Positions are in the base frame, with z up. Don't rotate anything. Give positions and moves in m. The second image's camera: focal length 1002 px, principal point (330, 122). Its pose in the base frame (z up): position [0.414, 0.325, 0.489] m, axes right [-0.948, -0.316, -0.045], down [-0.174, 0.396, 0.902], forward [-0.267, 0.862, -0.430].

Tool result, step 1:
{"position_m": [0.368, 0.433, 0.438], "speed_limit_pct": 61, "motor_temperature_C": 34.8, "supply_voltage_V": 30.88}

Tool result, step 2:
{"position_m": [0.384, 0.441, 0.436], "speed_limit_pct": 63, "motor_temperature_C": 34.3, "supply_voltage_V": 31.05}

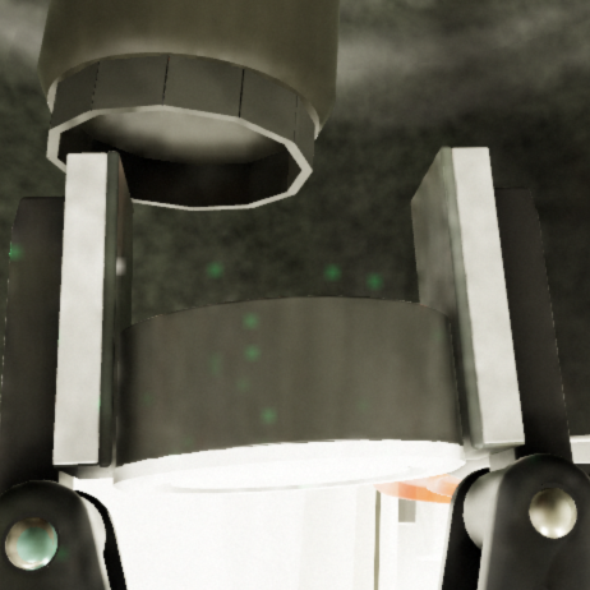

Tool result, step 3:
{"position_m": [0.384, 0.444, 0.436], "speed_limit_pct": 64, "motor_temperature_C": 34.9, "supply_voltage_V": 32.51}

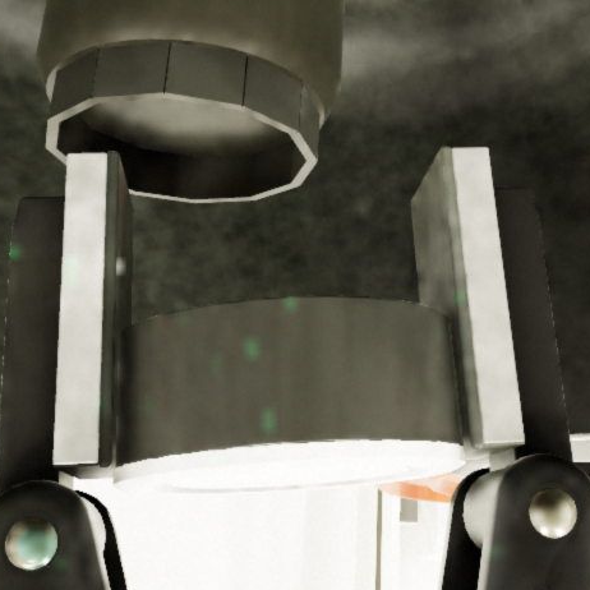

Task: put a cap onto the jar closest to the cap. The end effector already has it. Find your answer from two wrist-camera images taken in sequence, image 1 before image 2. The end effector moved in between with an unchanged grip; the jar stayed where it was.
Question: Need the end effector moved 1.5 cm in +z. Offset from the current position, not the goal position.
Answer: [0.000, 0.000, 0.015]
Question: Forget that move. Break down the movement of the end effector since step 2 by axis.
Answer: [0.000, 0.003, 0.000]
